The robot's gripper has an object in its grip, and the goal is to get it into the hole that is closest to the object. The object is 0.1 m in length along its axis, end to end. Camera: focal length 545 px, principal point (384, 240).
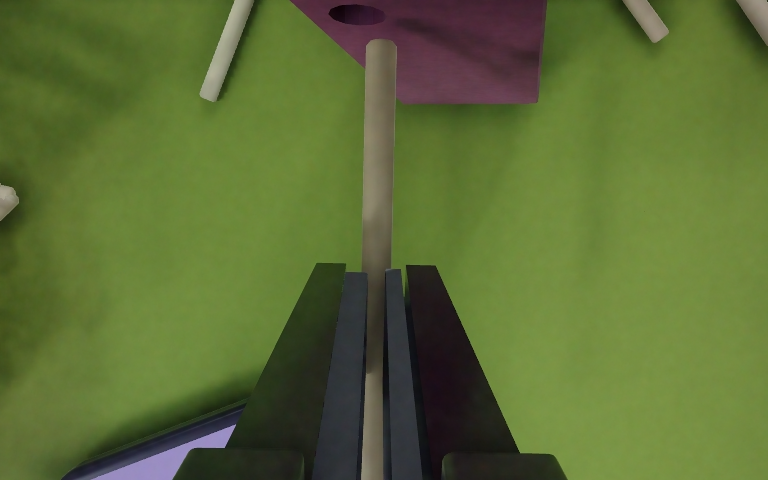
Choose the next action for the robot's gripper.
Move the object 0.003 m to the left and 0.002 m further from the camera. Then slide it straight in.
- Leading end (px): (381, 42)
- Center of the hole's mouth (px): (357, 15)
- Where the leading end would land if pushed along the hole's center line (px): (382, 12)
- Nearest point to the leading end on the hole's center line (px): (356, 44)
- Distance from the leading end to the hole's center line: 0.004 m
